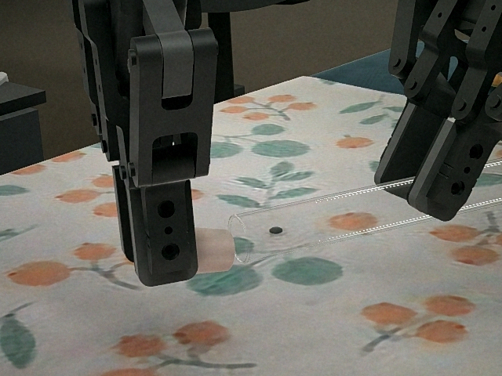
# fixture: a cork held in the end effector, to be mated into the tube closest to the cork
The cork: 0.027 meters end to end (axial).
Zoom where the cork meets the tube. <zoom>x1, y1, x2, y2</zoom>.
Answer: <zoom>160, 200, 270, 310</zoom>
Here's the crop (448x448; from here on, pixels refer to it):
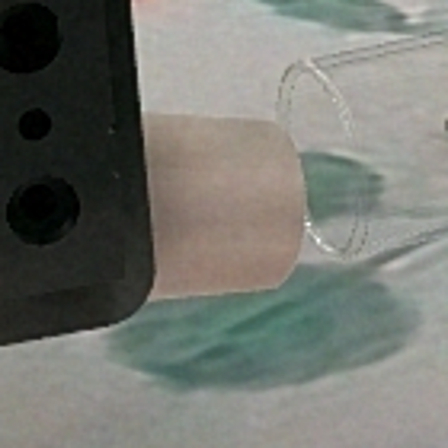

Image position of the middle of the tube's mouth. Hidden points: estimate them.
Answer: (316, 161)

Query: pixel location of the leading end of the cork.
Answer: (272, 204)

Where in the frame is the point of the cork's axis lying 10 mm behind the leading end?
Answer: (174, 205)

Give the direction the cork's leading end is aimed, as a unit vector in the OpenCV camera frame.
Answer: [0.90, 0.01, 0.43]

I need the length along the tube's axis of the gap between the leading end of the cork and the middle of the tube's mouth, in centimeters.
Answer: 0.7

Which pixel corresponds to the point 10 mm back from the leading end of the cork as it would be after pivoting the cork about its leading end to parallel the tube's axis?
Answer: (173, 226)

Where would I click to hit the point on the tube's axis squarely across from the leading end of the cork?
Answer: (246, 177)

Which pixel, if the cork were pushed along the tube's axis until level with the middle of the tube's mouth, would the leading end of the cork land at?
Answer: (343, 188)

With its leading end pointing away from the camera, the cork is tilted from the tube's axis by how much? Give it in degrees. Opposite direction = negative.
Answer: 4.6

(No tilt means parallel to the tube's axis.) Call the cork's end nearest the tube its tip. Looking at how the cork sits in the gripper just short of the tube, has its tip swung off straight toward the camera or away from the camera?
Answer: Its tip has swung 4.6° away from the camera.

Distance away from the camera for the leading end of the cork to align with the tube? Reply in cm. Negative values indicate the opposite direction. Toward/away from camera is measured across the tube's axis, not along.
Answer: 0.5

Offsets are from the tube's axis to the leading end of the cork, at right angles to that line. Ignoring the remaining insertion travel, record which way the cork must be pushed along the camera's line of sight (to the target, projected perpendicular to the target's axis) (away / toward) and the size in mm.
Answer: Away, 5 mm
